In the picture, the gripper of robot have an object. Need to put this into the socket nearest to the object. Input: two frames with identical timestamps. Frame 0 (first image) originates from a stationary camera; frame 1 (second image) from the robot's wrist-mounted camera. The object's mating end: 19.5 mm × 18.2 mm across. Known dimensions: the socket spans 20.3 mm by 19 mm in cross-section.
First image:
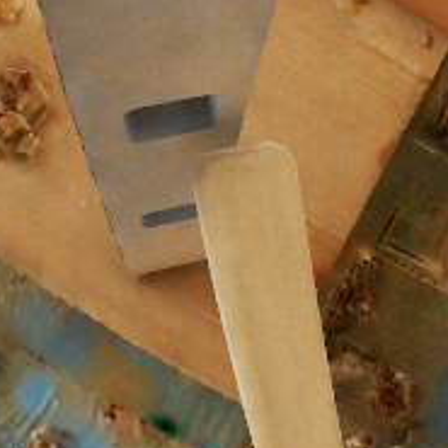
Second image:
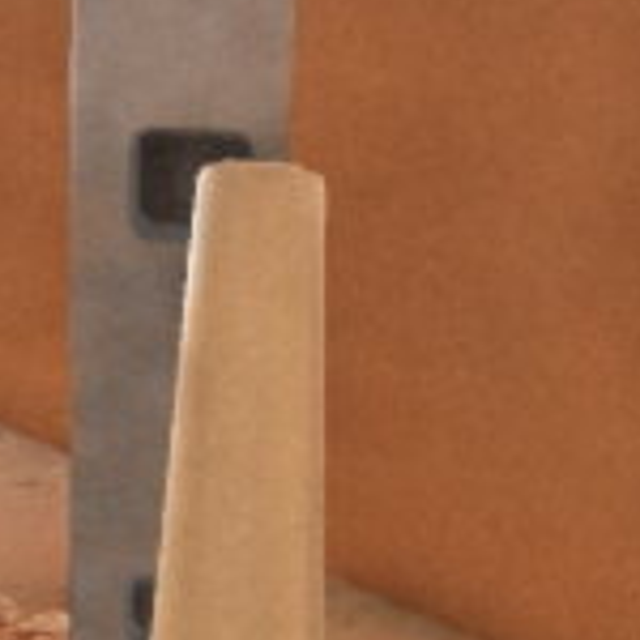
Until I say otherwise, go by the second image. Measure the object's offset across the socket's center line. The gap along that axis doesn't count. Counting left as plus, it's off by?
-11 mm
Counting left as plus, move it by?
11 mm
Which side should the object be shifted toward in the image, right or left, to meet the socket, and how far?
Left, 11 mm
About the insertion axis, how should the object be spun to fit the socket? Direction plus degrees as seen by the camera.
CCW 3°
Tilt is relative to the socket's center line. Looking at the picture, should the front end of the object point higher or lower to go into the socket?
lower
